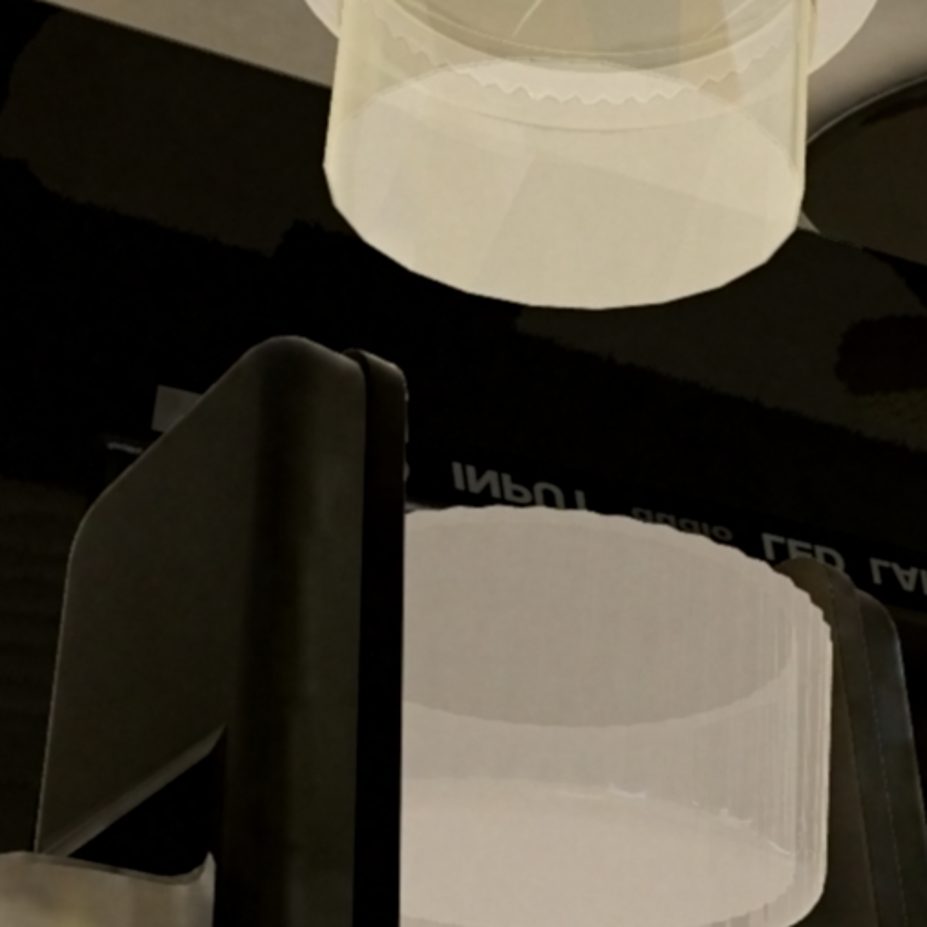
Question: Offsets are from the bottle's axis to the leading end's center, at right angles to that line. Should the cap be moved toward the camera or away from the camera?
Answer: toward the camera

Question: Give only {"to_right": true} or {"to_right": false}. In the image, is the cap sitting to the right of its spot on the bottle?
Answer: {"to_right": true}

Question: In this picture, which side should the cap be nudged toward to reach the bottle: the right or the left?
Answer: It should be nudged toward the left.

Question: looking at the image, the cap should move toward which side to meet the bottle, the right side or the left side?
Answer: the left side

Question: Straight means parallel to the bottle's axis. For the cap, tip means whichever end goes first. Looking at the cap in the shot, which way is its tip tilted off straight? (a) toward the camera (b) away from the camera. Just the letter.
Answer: b

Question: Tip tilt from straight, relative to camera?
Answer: 7° away from the camera.

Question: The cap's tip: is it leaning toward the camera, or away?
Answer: away
